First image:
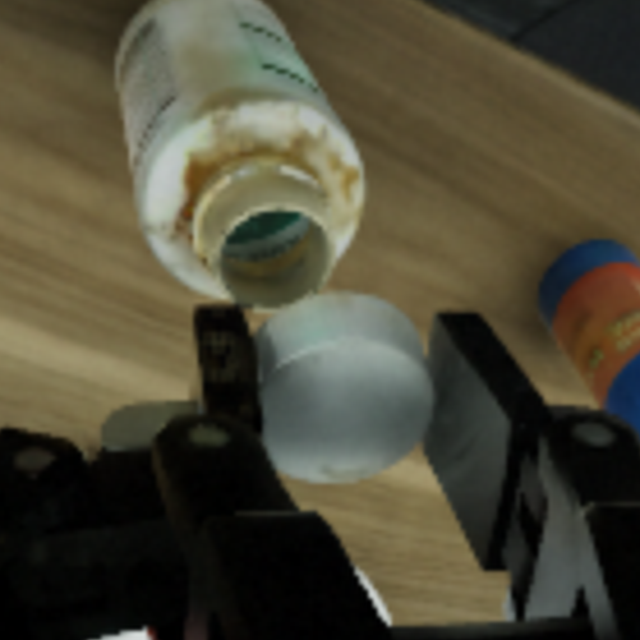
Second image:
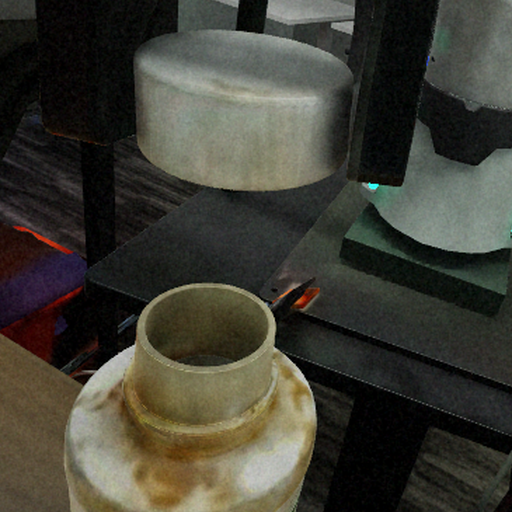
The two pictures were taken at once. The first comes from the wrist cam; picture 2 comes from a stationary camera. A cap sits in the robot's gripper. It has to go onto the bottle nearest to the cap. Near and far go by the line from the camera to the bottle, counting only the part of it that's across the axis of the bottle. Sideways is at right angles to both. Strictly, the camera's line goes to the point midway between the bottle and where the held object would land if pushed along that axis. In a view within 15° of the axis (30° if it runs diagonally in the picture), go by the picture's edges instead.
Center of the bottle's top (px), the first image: [274, 260]
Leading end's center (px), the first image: [331, 366]
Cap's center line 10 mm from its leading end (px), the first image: [342, 411]
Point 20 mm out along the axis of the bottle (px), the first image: [297, 325]
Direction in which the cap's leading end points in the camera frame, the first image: [-0.02, -0.51, 0.86]
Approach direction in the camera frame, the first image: [-0.07, -0.46, 0.88]
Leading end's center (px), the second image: [247, 142]
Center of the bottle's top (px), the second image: [209, 322]
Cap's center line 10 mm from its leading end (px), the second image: [249, 69]
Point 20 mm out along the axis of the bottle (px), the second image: [218, 216]
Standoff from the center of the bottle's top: 32 mm
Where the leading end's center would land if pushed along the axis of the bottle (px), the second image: [227, 322]
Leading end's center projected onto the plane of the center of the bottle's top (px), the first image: [291, 256]

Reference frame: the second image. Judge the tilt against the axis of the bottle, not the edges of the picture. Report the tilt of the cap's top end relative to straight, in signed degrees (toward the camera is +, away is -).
+3°

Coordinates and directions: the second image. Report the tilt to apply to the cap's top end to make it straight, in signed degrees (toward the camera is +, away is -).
-3°

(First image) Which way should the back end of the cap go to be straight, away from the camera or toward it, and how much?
Toward the camera, 2 degrees.

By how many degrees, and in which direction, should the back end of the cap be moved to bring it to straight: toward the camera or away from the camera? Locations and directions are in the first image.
2°, toward the camera

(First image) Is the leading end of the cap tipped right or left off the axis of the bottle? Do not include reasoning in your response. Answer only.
Right

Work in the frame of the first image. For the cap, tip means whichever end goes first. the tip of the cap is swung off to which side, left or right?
right
